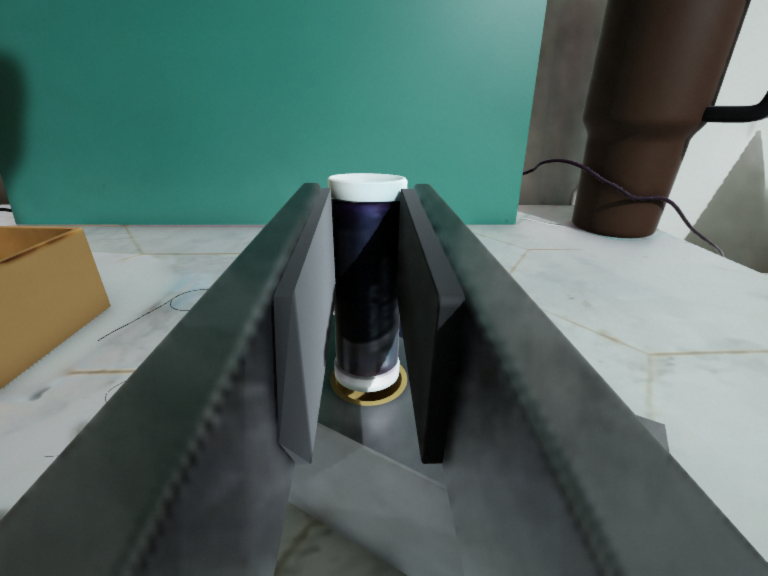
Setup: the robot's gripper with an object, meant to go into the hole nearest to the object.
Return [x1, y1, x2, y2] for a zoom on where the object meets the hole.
[150, 0, 550, 400]
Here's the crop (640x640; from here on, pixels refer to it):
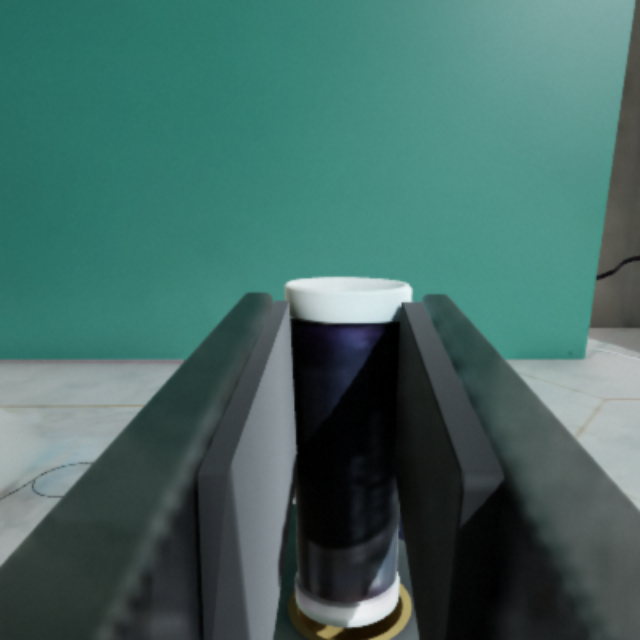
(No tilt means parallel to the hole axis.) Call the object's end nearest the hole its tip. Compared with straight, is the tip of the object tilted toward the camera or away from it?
The tip is tilted 4° toward the camera.
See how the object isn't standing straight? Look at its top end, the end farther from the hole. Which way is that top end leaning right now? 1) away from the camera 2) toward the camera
1
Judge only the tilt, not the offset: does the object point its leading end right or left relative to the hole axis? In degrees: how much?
0°
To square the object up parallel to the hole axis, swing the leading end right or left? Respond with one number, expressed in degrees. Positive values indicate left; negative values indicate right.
0
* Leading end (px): (347, 596)
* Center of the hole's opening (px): (350, 603)
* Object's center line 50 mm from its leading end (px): (348, 331)
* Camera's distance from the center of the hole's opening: 11.7 cm
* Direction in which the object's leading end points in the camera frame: [-0.02, 0.92, 0.39]
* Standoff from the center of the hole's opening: 2 mm
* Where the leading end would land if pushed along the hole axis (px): (347, 604)
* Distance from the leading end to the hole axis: 1 mm
